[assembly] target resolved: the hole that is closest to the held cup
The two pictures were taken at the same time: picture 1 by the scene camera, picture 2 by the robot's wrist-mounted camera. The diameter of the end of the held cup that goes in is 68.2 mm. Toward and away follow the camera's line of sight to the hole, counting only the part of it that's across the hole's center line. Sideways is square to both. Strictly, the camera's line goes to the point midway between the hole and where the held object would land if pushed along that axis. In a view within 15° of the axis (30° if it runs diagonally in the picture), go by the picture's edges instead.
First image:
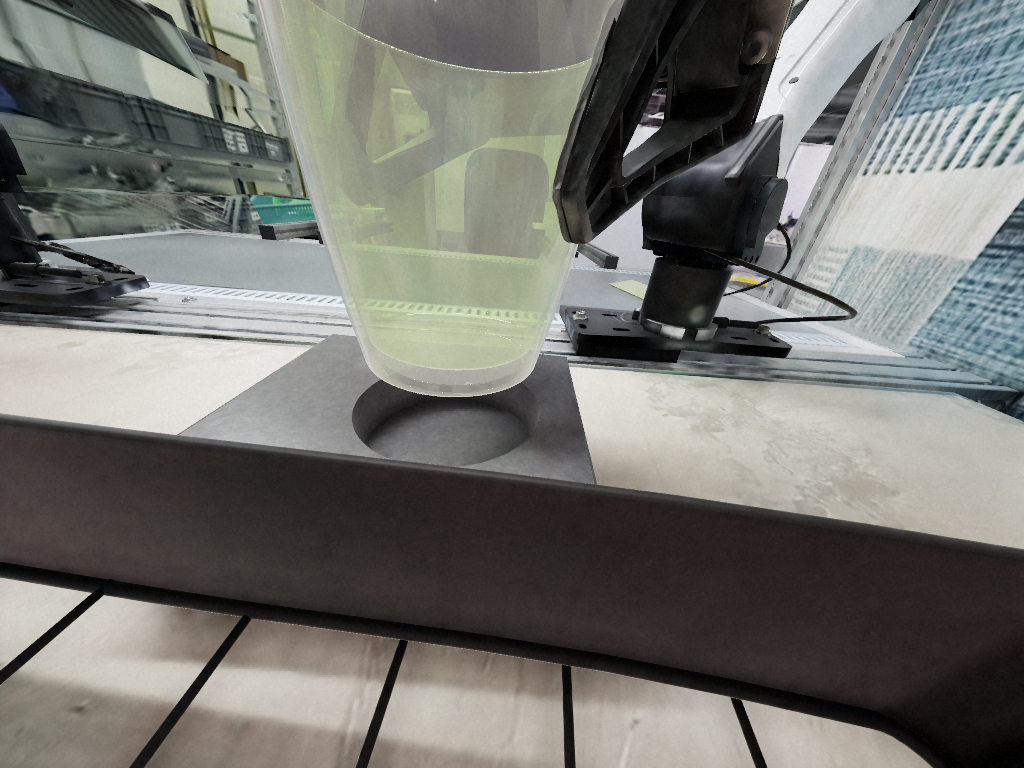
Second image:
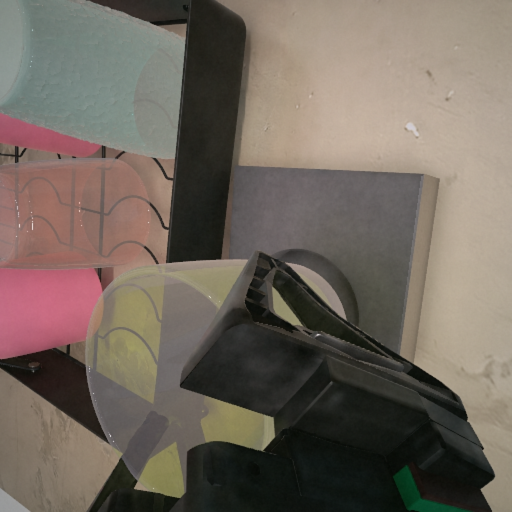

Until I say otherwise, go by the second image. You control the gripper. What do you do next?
Shift the held cup 3.5 mm up in the image and 4.1 mm away from the camera. Then guide it straight in.
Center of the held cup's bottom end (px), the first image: [454, 356]
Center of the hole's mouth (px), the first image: [450, 402]
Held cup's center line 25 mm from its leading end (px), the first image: [455, 289]
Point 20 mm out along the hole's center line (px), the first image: [450, 356]
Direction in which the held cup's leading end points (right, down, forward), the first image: [-0.11, 0.87, 0.49]
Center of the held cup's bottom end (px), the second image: [291, 321]
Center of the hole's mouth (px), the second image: [297, 311]
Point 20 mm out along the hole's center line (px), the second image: [280, 319]
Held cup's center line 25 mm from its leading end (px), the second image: [266, 335]
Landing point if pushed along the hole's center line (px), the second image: [306, 314]
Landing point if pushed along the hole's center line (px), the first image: [454, 395]
